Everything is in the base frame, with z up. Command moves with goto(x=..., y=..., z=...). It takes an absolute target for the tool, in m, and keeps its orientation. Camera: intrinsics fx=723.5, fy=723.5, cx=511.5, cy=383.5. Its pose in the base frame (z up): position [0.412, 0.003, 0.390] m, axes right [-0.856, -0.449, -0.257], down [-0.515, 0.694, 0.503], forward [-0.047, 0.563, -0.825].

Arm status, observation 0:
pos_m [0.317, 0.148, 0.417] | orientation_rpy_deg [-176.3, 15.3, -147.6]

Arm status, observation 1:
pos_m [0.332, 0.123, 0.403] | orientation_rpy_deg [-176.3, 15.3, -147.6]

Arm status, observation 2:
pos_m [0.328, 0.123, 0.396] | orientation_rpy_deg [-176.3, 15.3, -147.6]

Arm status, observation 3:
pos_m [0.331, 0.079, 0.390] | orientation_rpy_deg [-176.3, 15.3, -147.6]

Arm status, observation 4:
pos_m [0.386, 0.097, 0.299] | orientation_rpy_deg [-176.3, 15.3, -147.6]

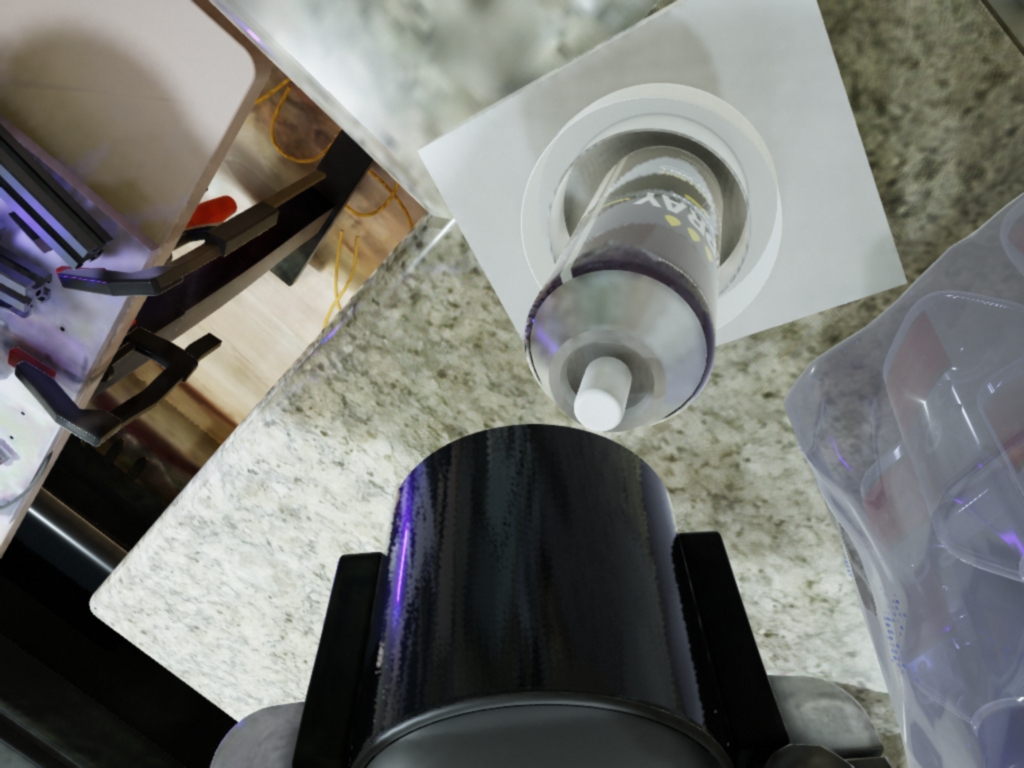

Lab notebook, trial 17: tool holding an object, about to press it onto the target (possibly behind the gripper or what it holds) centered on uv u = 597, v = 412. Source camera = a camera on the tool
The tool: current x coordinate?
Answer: 0.386 m

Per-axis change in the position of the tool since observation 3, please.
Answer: [0.055, 0.018, -0.091]

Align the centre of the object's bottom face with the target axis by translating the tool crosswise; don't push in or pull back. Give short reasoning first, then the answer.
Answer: Now at [0.386, 0.097, 0.299]
Move by [-0.006, 0.000, 0.000]
x: 0.386 - 0.006 = 0.380
y: 0.097 + 0.000 = 0.097
z: 0.299 + 0.000 = 0.299
Answer: goto(x=0.380, y=0.097, z=0.299)
